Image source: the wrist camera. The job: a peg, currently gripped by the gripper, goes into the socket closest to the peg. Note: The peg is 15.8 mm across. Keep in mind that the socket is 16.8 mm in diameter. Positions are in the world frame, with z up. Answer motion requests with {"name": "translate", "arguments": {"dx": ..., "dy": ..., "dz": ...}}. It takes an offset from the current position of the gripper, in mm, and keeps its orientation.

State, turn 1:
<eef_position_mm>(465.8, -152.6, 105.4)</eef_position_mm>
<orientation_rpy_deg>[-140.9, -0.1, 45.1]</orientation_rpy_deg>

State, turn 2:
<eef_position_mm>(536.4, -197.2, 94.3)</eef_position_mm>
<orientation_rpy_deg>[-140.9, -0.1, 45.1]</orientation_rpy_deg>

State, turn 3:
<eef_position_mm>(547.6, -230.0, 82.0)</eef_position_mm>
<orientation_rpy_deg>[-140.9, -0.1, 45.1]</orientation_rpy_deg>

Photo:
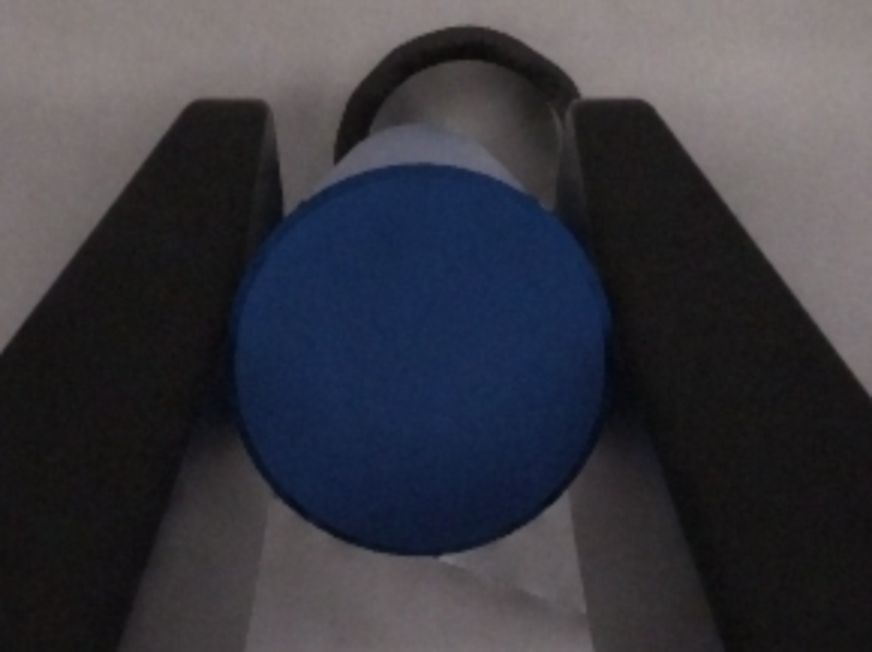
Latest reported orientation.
[-140.9, -0.1, 45.1]
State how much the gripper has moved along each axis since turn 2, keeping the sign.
(11.2, -32.8, -12.3)
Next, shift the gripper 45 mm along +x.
{"name": "translate", "arguments": {"dx": 45.0, "dy": 0.0, "dz": 0.0}}
